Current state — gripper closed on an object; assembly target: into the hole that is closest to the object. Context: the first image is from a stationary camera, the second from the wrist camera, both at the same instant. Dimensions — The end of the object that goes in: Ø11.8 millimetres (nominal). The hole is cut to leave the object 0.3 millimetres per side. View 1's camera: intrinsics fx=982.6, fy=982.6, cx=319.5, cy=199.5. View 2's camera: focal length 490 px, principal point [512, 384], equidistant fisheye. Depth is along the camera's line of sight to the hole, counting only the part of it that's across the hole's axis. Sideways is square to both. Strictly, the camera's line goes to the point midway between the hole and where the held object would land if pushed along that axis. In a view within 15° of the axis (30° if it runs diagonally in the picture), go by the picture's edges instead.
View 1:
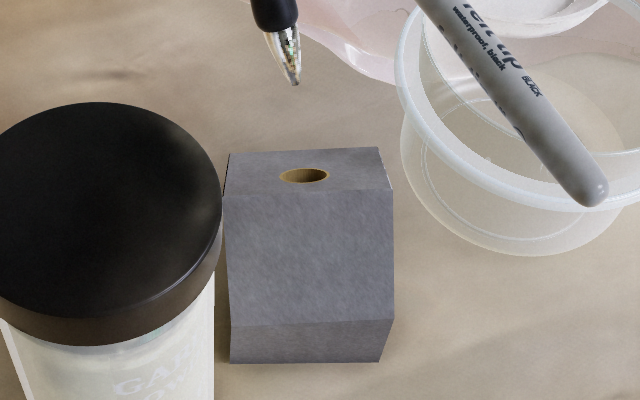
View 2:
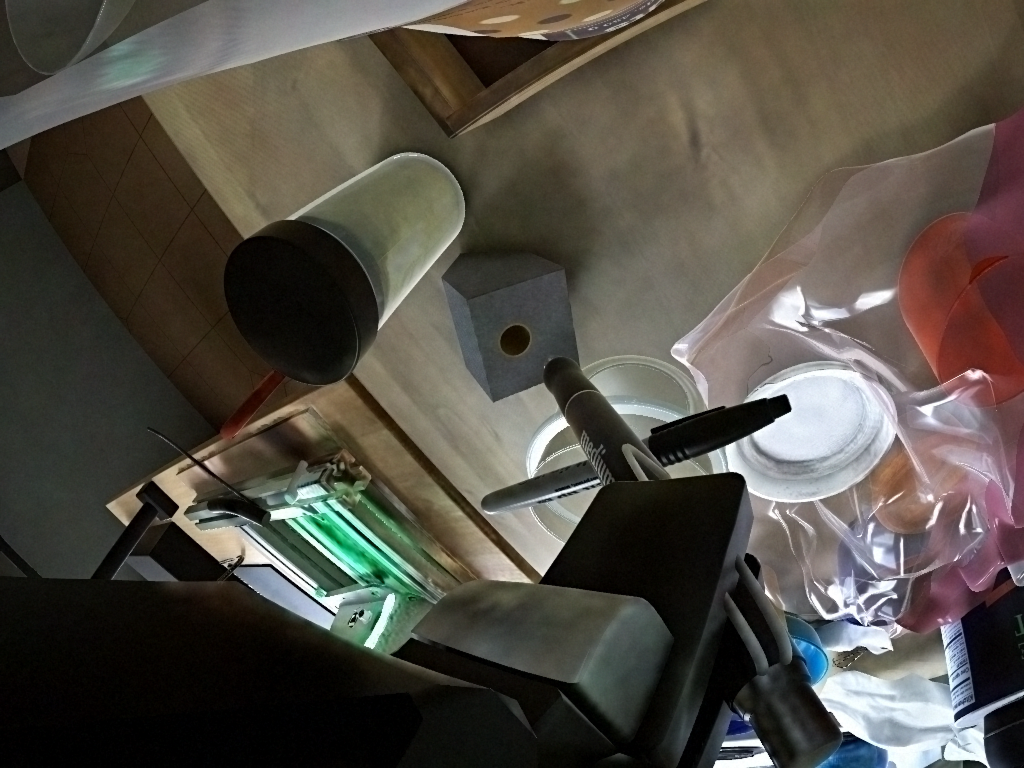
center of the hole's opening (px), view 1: [304, 175]
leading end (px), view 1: [295, 83]
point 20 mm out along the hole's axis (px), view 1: [301, 105]
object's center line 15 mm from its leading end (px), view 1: [281, 34]
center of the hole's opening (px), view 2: [515, 340]
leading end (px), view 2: [550, 359]
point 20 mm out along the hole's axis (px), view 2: [536, 359]
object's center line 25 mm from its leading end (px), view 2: [564, 379]
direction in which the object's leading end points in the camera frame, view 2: [-0.10, -0.29, 0.95]
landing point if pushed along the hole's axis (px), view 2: [521, 335]
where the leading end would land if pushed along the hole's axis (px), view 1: [299, 172]

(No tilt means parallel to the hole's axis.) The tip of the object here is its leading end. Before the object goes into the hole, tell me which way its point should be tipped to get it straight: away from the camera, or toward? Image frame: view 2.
Toward

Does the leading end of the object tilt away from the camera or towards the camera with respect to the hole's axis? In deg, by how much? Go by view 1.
14 deg away

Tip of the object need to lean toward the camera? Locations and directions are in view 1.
Yes

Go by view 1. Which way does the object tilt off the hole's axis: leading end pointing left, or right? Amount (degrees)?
12 deg right

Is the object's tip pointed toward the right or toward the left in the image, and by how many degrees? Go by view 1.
Toward the right, 12°
